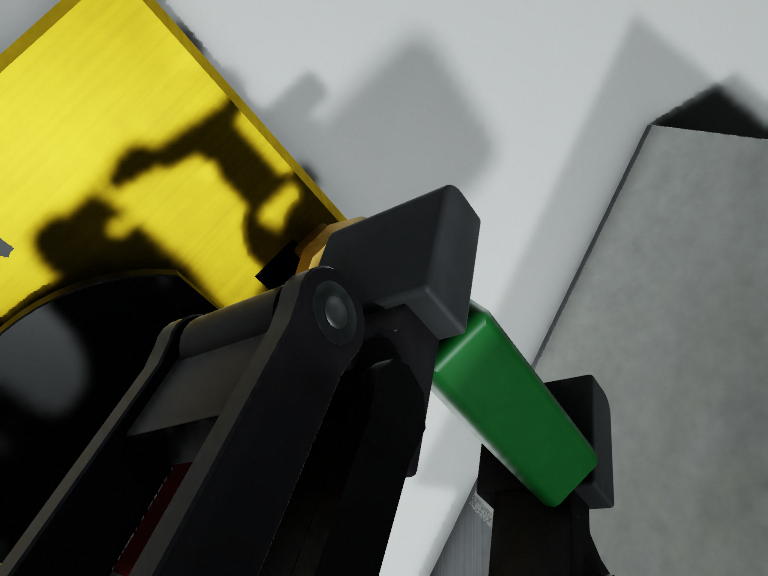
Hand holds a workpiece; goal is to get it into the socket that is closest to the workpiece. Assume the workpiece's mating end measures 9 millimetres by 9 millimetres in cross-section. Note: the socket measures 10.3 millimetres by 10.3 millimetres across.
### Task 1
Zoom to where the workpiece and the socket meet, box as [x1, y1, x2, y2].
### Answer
[200, 130, 420, 350]
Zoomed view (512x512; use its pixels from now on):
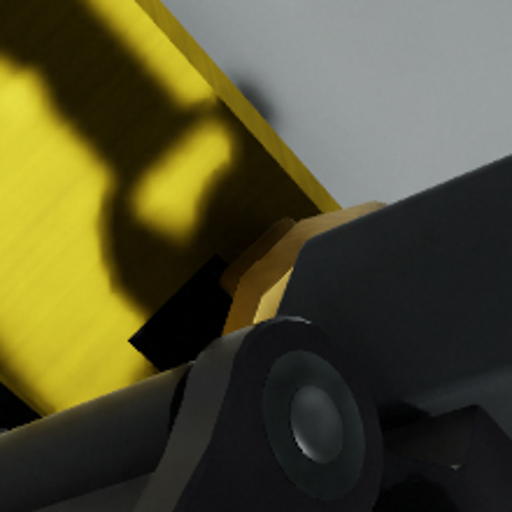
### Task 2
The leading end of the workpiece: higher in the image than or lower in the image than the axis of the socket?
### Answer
higher
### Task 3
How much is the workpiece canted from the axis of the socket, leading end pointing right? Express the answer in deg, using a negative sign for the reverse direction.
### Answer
1
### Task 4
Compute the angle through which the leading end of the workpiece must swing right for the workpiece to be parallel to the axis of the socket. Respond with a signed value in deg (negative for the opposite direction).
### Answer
-1
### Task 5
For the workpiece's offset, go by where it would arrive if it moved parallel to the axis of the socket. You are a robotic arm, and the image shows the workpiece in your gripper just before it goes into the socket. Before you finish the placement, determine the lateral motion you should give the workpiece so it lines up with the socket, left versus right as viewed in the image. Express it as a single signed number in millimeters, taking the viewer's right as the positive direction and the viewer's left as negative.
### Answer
-5.9 mm
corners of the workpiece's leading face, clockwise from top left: (214, 272), (275, 214), (326, 271), (267, 328)
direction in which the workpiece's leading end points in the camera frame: [-0.42, -0.33, 0.84]
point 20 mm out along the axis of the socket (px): (284, 408)
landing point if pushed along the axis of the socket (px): (268, 269)
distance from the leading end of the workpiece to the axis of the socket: 8.4 mm
